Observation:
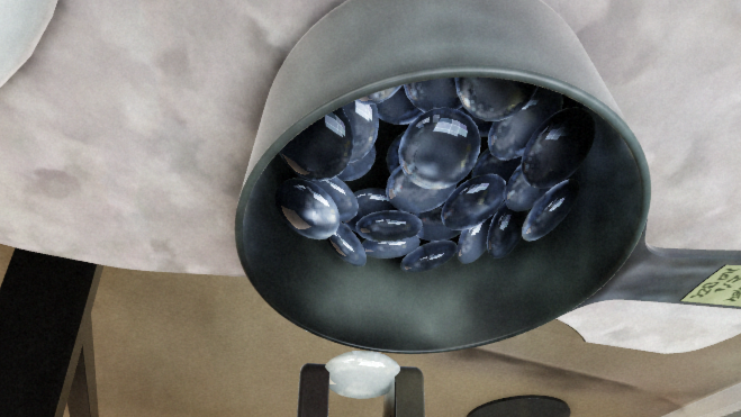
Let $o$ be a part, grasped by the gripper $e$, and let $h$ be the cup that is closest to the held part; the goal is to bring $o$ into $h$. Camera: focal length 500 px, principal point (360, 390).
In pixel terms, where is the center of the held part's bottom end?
(361, 360)

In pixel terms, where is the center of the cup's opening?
(433, 259)

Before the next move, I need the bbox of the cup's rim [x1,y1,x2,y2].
[242, 77, 640, 351]

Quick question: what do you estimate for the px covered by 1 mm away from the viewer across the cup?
3.0

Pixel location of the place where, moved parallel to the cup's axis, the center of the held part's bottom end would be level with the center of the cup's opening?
(360, 289)

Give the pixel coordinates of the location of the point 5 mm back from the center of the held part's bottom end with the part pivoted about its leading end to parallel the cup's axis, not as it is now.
(362, 380)

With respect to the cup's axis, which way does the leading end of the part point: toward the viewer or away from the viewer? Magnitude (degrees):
0°

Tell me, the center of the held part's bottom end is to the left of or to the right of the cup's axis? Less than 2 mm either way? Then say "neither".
left

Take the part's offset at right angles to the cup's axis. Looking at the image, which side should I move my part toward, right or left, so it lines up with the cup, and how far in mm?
Right, 17.3 mm

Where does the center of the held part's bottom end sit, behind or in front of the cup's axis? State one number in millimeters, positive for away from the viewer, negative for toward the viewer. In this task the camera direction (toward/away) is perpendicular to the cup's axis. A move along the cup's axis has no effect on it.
8.9

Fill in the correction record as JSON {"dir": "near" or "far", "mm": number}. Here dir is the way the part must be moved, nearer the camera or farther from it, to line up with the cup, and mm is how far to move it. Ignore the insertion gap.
{"dir": "near", "mm": 8.9}

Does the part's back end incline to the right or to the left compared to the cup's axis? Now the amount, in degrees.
1° left

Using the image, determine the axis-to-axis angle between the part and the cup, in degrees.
1
